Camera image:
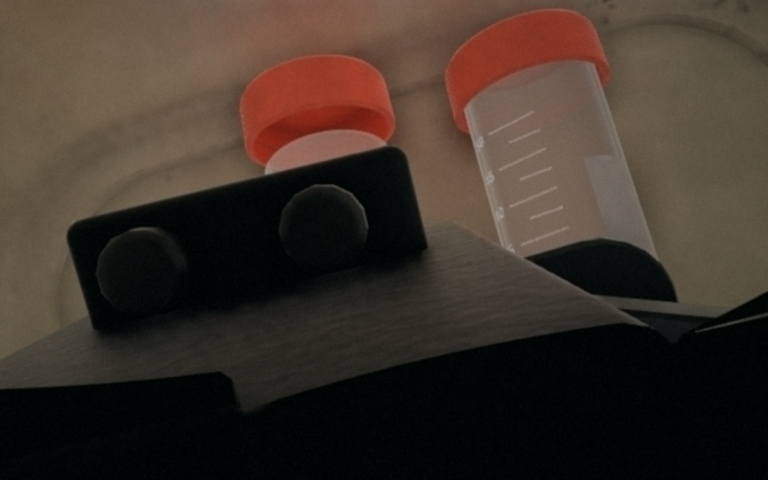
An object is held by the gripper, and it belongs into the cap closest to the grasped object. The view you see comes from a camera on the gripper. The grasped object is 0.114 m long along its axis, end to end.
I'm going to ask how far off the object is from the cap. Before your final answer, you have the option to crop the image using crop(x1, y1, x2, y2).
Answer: crop(190, 30, 450, 290)
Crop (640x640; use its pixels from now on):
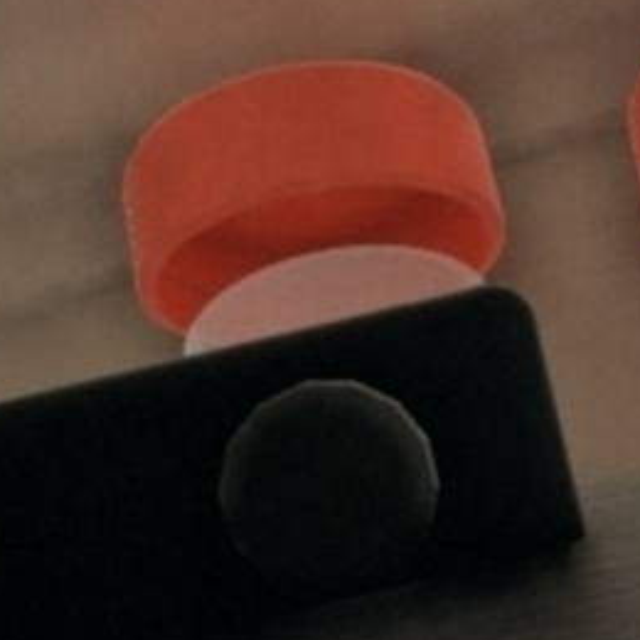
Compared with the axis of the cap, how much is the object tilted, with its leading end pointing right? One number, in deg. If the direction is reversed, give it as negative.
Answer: 0
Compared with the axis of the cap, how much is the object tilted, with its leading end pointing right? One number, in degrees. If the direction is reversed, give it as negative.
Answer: 0
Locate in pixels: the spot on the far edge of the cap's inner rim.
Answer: (338, 337)
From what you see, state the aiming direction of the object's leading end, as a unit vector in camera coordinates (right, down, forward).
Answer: [-0.21, -0.90, 0.38]
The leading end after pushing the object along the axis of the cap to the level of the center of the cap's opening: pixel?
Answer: (332, 288)
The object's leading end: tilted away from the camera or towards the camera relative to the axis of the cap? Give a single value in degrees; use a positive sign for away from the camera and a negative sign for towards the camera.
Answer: 7
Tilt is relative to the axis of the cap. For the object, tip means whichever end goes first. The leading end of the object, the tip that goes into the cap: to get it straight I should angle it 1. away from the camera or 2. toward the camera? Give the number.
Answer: 2
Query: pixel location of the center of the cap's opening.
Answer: (325, 271)
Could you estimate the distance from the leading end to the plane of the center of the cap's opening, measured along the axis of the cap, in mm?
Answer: 5.1
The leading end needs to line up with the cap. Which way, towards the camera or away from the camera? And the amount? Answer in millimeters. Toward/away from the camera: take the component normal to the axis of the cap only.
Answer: 3.8 mm towards
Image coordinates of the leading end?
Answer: (342, 335)
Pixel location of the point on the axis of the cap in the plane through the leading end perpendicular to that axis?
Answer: (335, 320)
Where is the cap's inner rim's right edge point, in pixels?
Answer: (492, 240)
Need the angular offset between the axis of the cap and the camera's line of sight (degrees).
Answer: 65
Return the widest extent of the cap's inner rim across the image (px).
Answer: 342
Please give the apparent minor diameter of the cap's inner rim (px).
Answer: 150
